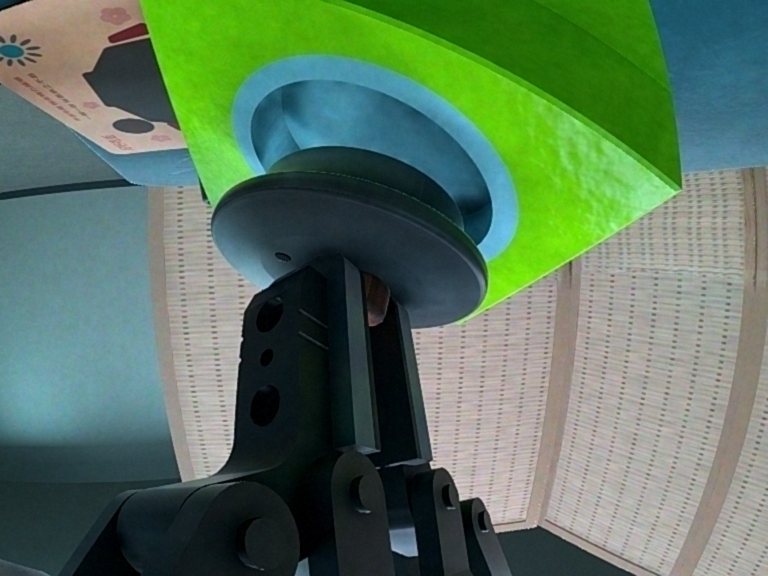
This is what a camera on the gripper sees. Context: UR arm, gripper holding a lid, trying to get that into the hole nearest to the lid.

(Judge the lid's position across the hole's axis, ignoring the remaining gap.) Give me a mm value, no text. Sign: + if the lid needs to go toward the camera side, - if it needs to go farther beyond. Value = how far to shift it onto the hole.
2.0
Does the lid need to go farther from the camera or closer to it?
Closer to the camera, by 2.0 mm.
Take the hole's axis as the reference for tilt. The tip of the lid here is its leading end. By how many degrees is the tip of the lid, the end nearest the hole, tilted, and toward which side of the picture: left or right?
9.6° to the left
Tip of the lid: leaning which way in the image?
Left
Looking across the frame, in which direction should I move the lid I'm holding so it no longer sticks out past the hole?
To the left.
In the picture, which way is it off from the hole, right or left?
right
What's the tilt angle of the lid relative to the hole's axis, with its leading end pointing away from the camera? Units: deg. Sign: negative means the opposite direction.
+5.7
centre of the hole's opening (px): (363, 186)
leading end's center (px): (359, 218)
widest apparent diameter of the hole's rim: 263 px
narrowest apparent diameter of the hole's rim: 145 px
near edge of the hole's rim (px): (406, 103)
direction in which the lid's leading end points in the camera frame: [0.21, -0.89, 0.40]
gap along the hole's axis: 7.0 mm
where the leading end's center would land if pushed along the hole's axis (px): (371, 195)
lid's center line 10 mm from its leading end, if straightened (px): (341, 253)
